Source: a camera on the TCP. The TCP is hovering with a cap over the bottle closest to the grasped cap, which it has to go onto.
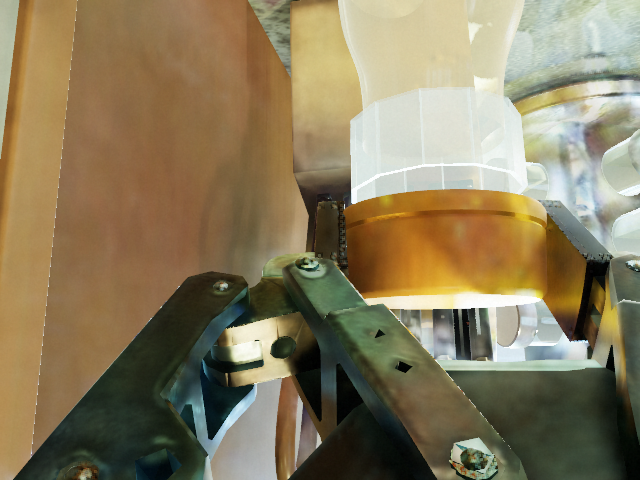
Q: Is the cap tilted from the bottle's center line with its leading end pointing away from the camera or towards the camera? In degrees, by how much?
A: Towards, 3 degrees

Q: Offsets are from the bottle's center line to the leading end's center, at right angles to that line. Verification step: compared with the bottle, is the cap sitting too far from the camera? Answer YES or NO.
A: NO

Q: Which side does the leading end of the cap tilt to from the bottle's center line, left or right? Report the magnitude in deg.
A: Right, 2 degrees
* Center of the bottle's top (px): [435, 195]
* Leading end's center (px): [438, 214]
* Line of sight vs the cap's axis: 77 degrees
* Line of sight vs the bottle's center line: 72 degrees

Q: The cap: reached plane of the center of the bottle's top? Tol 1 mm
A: No
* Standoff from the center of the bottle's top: 6.6 mm
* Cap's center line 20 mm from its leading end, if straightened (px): [443, 288]
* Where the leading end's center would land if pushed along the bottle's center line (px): [437, 191]
